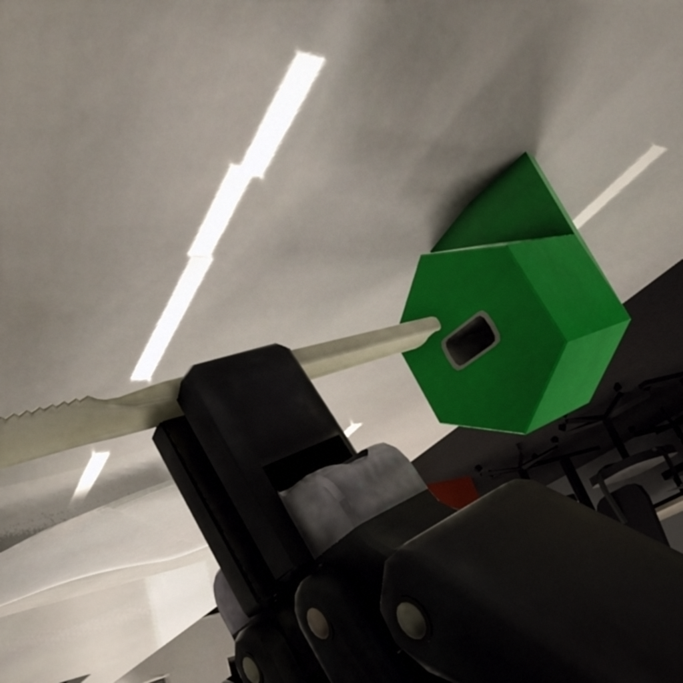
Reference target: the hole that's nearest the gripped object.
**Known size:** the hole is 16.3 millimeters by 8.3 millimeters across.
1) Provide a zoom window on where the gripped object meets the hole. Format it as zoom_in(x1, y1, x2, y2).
zoom_in(260, 180, 550, 470)
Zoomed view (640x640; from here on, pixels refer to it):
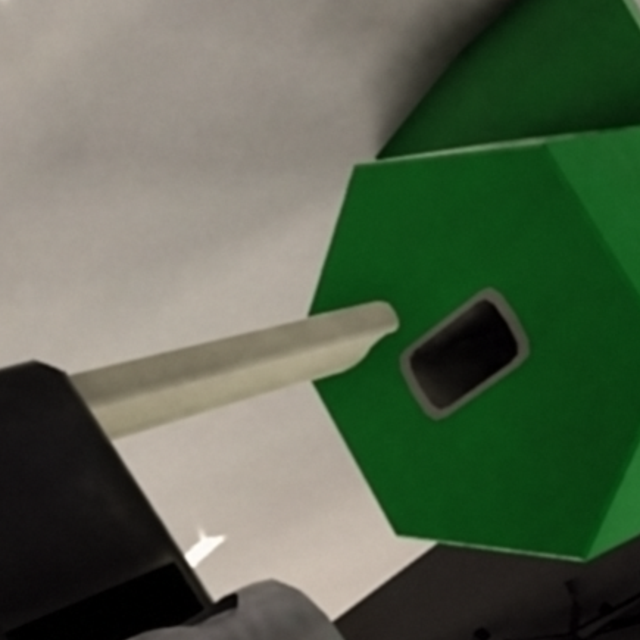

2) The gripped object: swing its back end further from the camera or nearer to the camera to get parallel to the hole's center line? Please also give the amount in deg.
further, 1°

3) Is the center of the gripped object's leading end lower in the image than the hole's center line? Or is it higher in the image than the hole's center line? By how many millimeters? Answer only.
higher, 5.4 mm

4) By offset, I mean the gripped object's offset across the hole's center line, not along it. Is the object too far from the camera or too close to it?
Too close to the camera, by 3.5 mm.

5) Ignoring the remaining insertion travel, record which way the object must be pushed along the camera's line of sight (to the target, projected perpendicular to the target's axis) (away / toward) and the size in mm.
Away, 3.5 mm

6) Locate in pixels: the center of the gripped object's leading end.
(374, 332)

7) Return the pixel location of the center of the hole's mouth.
(462, 355)

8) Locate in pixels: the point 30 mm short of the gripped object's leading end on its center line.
(183, 385)

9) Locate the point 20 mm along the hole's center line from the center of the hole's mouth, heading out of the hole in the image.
(355, 388)

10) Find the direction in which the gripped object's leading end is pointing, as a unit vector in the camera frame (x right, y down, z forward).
[0.71, -0.18, 0.68]

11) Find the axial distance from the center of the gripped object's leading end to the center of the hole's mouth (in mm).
18.2 mm

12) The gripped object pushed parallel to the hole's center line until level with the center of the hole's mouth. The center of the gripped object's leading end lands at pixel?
(471, 306)
